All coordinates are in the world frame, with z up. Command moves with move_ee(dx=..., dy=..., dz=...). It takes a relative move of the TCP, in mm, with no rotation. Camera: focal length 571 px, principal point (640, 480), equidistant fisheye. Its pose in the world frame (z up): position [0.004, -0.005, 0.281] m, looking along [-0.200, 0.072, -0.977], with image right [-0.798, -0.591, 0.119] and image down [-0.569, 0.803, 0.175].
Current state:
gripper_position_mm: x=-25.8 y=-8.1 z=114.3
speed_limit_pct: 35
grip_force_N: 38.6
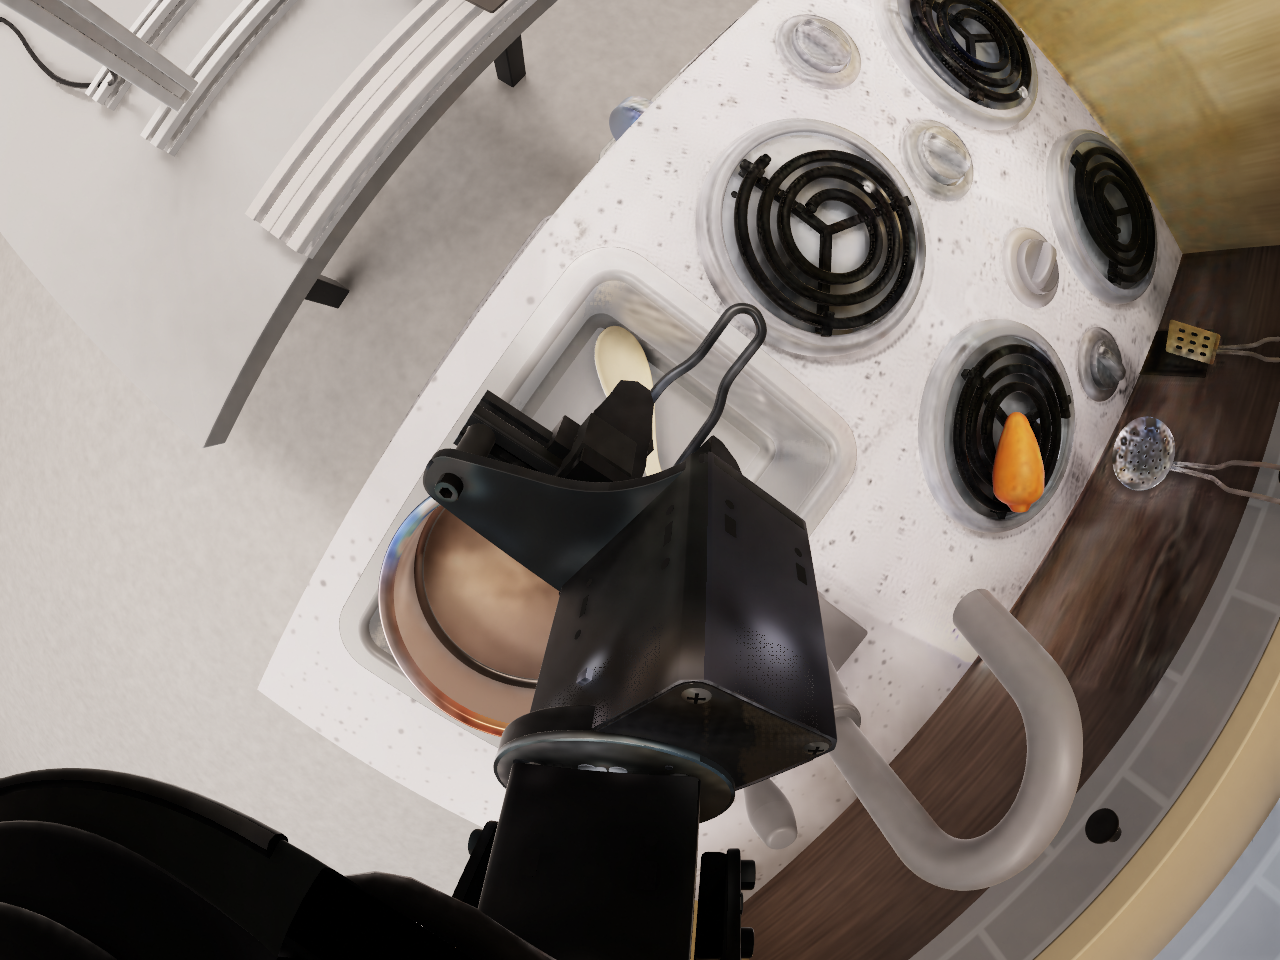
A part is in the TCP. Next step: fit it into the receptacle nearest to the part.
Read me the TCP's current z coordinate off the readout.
114.3
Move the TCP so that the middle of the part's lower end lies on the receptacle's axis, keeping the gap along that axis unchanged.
move_ee(dx=-29.2, dy=-1.1, dz=0.0)
